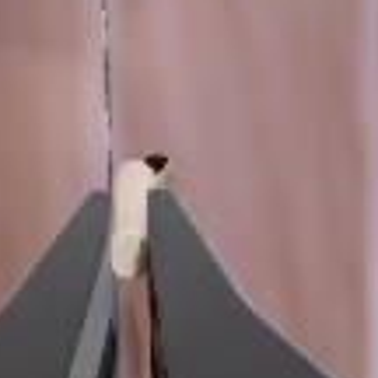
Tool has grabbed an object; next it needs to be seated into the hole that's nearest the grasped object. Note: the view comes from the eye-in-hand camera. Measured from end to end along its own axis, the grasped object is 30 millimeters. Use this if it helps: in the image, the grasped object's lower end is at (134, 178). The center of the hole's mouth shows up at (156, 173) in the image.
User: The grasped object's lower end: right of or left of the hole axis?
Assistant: Left
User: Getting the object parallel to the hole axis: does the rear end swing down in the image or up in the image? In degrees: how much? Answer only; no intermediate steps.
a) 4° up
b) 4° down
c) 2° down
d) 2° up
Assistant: a
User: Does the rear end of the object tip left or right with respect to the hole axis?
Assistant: Left
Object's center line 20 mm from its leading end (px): (131, 225)
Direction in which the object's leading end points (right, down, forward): [-0.05, -0.16, 0.99]
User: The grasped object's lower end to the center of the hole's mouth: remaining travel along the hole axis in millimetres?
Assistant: Hard to tell from nearly end-on: roughly 0 to 13 mm. A look from the side would help.
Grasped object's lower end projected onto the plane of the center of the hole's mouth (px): (132, 170)
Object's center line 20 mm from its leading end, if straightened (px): (141, 214)
